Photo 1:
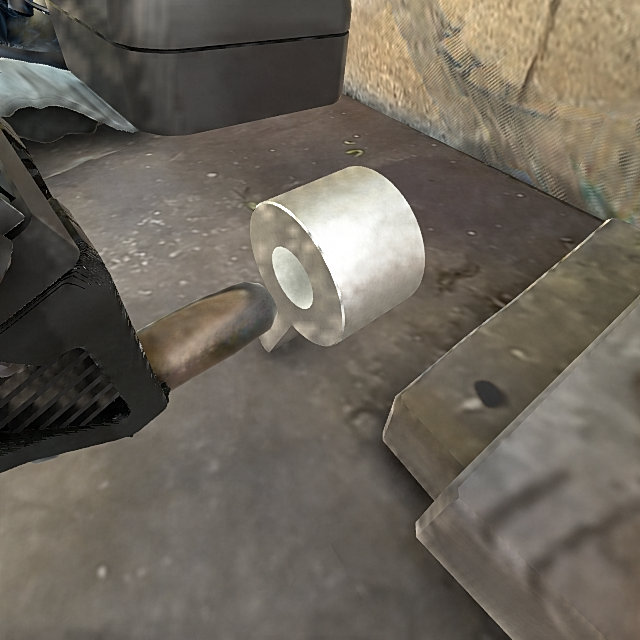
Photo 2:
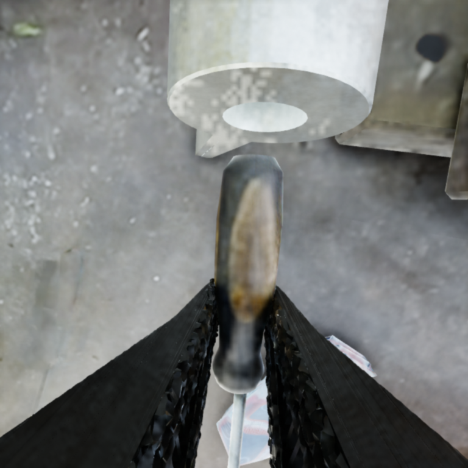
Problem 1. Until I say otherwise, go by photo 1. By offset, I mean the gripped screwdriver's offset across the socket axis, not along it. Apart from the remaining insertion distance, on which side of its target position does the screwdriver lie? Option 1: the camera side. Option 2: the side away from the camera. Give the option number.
2
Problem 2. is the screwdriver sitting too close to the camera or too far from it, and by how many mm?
too far from the camera, 6.1 mm
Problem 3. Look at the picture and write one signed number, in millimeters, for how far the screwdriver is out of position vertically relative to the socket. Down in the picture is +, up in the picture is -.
+2.7 mm
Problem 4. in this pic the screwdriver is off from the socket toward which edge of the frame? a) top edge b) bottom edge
b
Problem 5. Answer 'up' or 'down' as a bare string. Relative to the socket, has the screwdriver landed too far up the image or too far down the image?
down
